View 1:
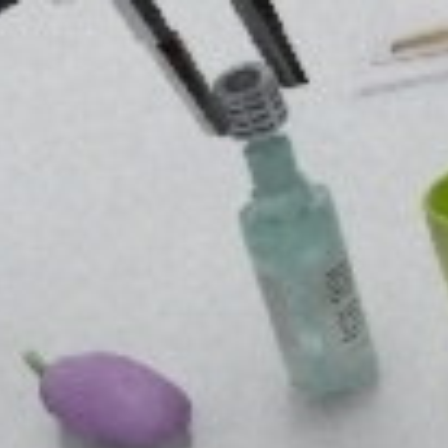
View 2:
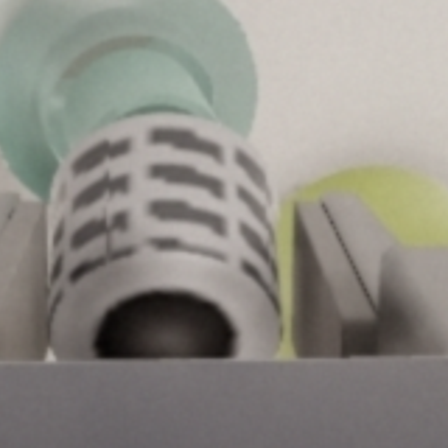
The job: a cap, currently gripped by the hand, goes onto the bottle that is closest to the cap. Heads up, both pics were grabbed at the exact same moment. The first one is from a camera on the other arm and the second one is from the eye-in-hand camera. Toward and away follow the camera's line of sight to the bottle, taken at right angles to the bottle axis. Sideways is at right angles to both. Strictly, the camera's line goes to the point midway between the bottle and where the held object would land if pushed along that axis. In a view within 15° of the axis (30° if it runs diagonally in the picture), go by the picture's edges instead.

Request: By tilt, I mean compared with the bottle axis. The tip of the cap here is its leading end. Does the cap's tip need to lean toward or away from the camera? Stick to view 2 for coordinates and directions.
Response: It needs to lean away from the camera.
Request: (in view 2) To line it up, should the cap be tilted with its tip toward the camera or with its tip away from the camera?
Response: Tilt it 13° with its tip away from the camera.
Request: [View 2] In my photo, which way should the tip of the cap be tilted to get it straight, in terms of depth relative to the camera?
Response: Away from the camera
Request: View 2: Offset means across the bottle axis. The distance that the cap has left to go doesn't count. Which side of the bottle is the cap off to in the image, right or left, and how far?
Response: Left, 1 mm
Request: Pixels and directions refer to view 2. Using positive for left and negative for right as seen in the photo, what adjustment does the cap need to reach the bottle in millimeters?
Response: -1 mm
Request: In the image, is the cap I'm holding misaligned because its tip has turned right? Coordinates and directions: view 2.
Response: Yes
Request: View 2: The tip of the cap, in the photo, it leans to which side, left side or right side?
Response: right
